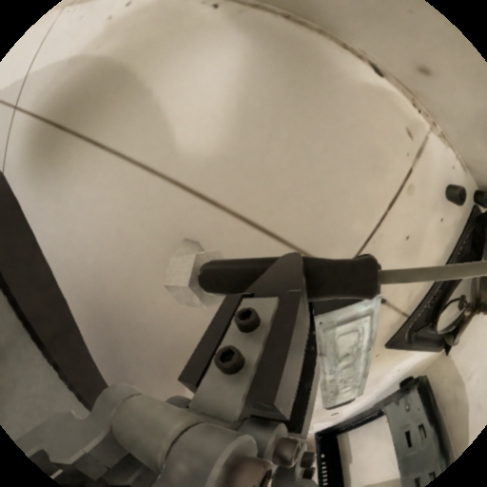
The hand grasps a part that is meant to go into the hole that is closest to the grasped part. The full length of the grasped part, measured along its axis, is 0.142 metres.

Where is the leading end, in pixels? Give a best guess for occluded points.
(207, 277)

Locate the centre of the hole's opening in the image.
(213, 278)

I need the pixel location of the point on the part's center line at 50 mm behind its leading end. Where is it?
(300, 279)

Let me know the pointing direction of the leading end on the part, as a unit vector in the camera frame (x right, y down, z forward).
[-0.82, 0.07, 0.57]

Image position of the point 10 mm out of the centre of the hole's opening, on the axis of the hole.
(225, 277)

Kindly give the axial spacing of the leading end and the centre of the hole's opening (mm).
5.8 mm

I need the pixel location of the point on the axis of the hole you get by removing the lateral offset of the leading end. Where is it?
(219, 278)

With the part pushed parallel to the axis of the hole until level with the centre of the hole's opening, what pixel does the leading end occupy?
(200, 277)

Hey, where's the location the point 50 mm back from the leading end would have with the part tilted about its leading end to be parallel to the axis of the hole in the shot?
(294, 273)

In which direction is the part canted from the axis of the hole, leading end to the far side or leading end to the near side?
near side

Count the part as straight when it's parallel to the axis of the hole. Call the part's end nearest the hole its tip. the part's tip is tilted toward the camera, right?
yes

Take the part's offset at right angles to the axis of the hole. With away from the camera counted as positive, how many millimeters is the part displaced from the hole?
-9.0 mm

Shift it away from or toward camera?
Away

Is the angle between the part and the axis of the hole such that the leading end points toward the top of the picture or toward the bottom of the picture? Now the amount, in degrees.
up, 3 deg

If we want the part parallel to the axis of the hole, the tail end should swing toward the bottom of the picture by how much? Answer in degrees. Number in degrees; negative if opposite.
-3
